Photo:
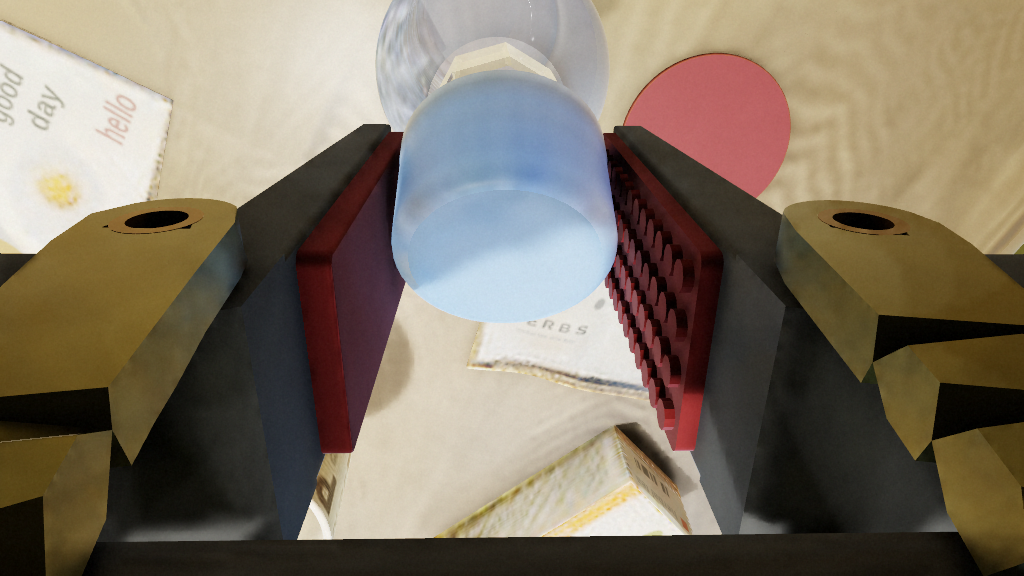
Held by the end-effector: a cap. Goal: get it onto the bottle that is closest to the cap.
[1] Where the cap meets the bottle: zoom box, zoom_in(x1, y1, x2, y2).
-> zoom_in(350, 0, 730, 380)
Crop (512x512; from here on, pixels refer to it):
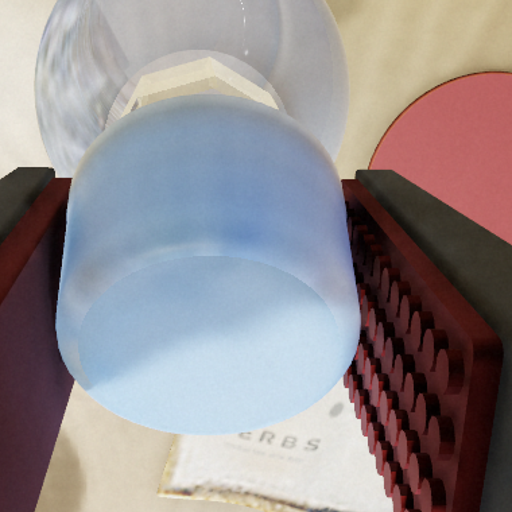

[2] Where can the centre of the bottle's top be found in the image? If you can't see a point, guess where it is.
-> (201, 180)

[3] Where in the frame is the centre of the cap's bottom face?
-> (206, 210)

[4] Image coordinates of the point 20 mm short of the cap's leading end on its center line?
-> (208, 335)

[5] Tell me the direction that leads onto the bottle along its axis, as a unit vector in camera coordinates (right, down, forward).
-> [-0.04, -0.47, 0.88]

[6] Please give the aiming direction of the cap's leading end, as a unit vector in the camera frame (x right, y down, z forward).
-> [-0.02, -0.77, 0.64]

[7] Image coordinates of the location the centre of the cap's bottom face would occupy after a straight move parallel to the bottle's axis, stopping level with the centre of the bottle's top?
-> (202, 178)

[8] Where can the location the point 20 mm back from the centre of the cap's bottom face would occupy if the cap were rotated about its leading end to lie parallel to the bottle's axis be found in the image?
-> (212, 270)

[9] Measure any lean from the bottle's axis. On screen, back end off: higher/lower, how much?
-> Lower, 23°

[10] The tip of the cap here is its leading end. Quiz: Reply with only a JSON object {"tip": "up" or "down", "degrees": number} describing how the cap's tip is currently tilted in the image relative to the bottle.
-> {"tip": "up", "degrees": 23}

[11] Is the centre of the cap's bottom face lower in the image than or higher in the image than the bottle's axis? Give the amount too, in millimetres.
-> higher, 0.3 mm

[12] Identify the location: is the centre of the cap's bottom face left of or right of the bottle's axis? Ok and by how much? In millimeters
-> right, 0.2 mm

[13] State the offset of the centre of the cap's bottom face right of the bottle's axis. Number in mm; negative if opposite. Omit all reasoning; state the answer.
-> +0.2

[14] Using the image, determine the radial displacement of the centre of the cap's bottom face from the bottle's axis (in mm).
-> 0.4 mm
